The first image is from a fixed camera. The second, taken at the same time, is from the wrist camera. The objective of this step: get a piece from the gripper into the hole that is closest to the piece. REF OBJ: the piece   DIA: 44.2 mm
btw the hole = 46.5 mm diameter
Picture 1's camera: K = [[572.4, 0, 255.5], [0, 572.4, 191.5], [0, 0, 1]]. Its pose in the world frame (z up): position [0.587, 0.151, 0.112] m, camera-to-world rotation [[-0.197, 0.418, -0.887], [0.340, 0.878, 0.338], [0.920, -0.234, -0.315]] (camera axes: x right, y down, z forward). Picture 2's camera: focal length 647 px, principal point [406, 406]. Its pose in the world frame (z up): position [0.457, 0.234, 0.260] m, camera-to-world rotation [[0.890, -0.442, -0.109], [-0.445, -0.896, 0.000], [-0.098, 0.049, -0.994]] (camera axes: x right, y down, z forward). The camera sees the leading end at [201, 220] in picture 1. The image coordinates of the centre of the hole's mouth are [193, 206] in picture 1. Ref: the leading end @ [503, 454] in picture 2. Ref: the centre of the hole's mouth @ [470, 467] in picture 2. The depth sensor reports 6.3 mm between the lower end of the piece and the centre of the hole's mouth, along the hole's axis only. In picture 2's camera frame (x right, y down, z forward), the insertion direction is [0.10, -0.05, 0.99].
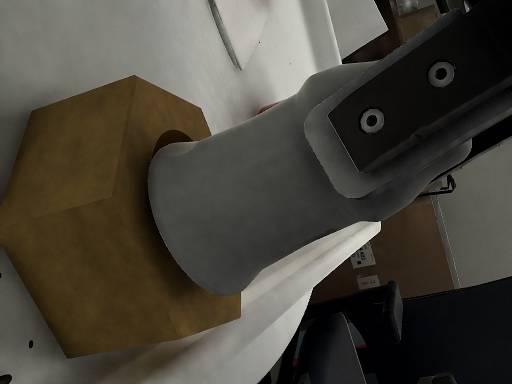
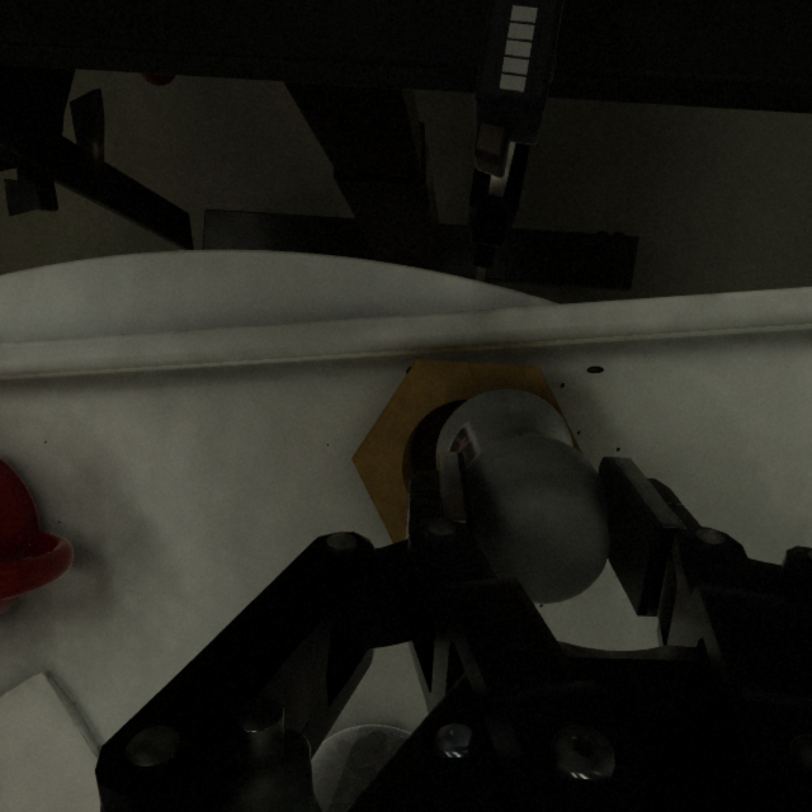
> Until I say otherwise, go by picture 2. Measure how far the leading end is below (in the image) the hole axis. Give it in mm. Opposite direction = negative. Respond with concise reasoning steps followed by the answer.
Leading end at [503, 454], hole at [470, 467]
Gap along the axis ≈ 6.3 mm
Pushed straight in, it lands at [502, 452]
Its miss has a component of 15.8 px up in the image
Scale that way ≈ 2.95 px/mm
Offset = 15.8 / 2.95 = 5.4 mm
So: -5.4
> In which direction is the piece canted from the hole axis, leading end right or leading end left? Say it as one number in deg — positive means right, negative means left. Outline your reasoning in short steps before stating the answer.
Leading end at [503, 454]
50 mm back along its center line: [532, 515]
If it were straight, that would be at [513, 479]
The difference has a component of 18.9 px right
At about 4.05 px/mm, that's 18.9 / 4.05 = 4.7 mm
Its rear end leans asin(4.7 / 50) = 5° that way, so its leading end points left
So: -5
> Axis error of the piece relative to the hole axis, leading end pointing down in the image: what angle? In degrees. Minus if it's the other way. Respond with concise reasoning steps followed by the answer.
Leading end at [503, 454]
50 mm back along its center line: [532, 515]
If it were straight, that would be at [513, 479]
The difference has a component of 36.3 px down in the image
At about 3.96 px/mm, that's 36.3 / 3.96 = 9.2 mm
Its rear end leans asin(9.2 / 50) = 11° that way, so its leading end points up in the image
So: -11
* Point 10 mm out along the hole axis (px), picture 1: [223, 198]
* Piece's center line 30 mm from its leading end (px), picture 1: [295, 173]
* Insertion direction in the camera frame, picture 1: [-0.92, 0.23, 0.31]
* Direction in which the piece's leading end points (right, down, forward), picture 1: [-0.83, 0.41, 0.38]
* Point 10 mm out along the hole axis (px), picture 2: [470, 472]
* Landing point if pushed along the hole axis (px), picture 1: [180, 225]
